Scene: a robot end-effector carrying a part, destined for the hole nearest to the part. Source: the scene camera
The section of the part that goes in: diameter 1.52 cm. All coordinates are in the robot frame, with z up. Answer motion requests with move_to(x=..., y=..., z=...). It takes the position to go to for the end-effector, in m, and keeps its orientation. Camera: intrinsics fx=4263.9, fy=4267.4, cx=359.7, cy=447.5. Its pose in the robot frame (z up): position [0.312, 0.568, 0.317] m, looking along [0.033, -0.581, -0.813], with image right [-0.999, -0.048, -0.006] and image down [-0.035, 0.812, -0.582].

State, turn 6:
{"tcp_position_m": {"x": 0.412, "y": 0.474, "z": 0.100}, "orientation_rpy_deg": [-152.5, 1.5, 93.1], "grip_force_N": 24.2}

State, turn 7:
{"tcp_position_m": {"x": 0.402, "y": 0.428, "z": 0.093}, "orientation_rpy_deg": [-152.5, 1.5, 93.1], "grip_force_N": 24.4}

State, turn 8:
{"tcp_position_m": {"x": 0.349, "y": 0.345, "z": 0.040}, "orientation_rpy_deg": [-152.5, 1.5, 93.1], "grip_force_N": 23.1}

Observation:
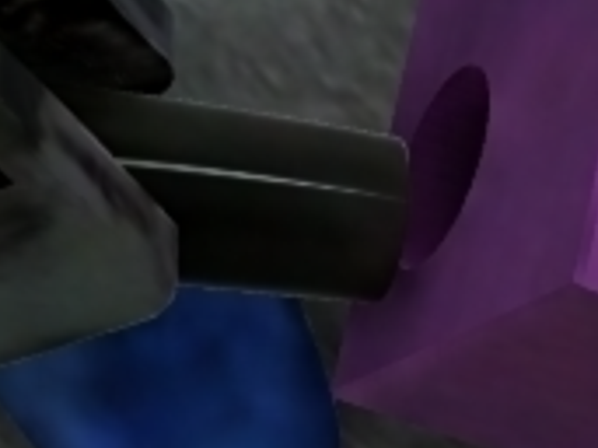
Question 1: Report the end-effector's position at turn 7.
{"x": 0.402, "y": 0.428, "z": 0.093}
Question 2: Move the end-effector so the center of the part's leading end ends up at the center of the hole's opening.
move_to(x=0.345, y=0.343, z=0.045)
